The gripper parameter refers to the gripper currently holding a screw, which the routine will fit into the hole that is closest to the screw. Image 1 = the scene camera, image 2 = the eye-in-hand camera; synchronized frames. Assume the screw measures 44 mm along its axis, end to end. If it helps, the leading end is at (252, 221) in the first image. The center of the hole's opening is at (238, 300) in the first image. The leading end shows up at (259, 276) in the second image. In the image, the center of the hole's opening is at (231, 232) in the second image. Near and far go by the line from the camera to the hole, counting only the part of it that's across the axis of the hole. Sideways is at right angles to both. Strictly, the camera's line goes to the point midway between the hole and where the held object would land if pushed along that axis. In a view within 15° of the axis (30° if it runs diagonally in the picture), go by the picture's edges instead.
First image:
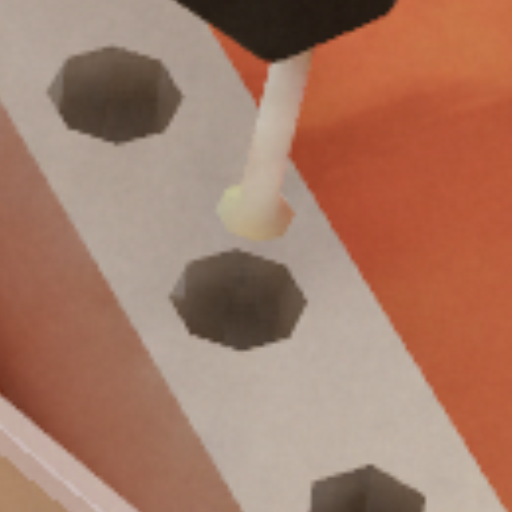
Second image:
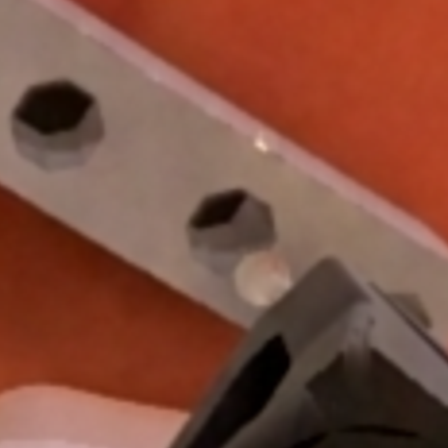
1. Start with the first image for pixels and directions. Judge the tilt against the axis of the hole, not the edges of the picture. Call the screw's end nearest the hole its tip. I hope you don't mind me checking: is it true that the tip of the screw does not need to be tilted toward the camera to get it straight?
Yes

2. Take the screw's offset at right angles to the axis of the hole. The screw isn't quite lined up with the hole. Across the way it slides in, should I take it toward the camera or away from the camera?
away

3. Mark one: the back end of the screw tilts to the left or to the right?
right
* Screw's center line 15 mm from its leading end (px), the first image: (279, 111)
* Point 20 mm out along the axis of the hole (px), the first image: (255, 166)
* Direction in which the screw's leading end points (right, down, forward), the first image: [-0.17, 0.73, 0.66]
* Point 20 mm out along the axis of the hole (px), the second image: (256, 275)
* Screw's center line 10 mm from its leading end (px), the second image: (276, 290)
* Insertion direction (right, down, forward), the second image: [-0.20, -0.05, 0.98]
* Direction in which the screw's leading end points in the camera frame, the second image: [-0.22, 0.08, 0.97]
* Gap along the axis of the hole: 1.46 cm
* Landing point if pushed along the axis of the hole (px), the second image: (241, 245)
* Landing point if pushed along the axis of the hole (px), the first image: (240, 318)

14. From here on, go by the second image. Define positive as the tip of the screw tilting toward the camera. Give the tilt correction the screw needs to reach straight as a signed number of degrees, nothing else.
5.7

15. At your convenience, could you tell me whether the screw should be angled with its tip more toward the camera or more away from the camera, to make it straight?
Toward
